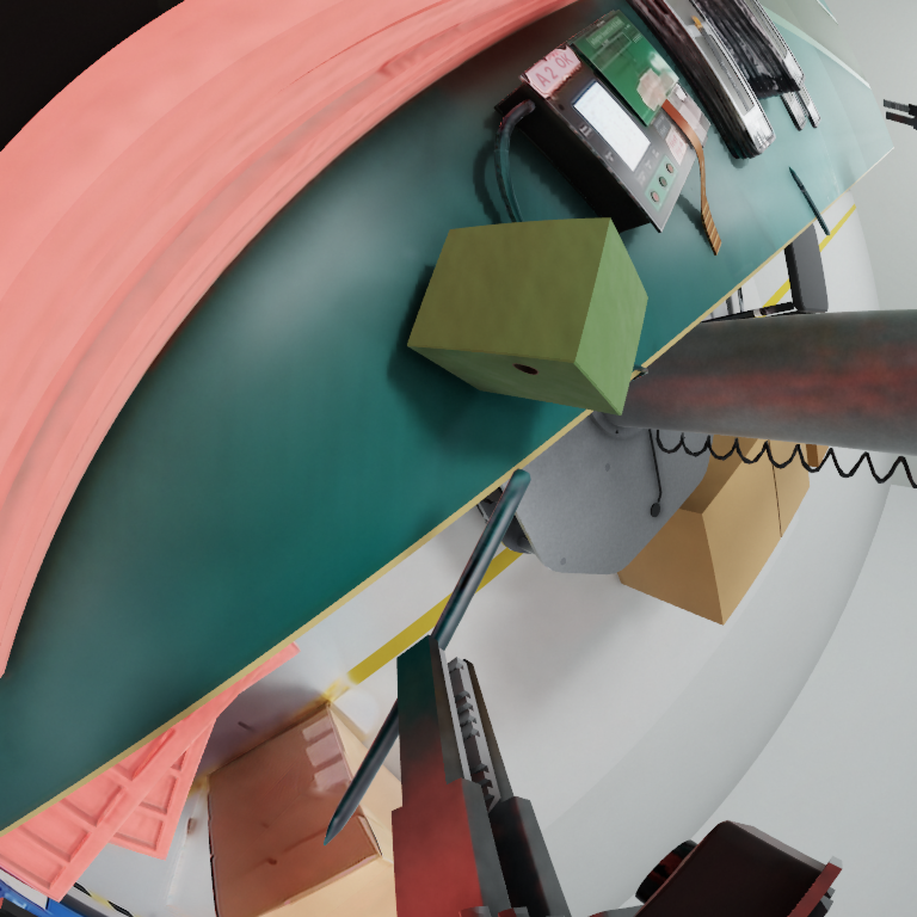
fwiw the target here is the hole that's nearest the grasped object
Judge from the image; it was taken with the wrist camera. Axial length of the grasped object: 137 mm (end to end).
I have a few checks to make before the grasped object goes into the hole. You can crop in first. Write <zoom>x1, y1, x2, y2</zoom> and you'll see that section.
<zoom>400, 270, 680, 550</zoom>
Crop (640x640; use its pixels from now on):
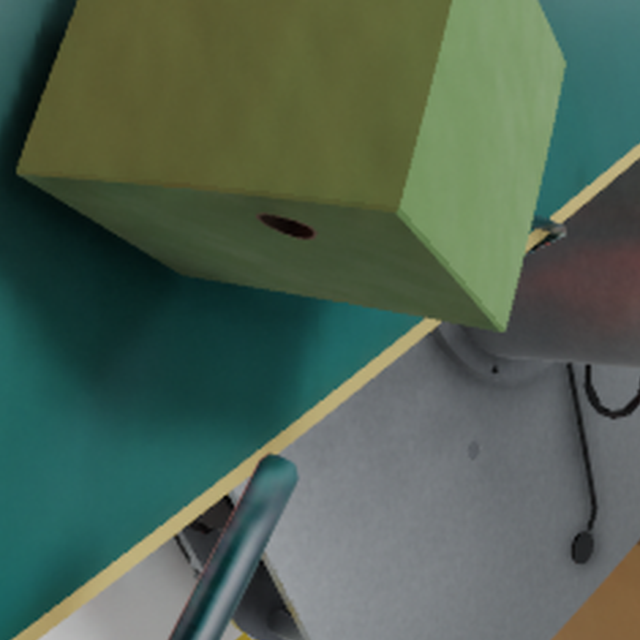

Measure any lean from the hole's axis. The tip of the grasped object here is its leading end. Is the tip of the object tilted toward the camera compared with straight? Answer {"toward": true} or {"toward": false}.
{"toward": false}

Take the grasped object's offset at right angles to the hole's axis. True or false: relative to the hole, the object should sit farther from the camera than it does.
False

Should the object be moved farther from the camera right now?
No

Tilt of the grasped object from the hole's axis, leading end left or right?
Right

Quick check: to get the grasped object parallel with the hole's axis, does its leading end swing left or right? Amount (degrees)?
9 degrees left
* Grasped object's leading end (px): [284, 460]
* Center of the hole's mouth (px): [286, 226]
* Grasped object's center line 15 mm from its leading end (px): [231, 569]
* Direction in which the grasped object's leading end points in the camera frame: [0.45, -0.88, 0.17]
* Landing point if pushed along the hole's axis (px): [346, 249]
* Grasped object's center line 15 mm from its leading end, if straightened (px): [247, 576]
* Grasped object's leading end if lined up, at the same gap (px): [221, 440]
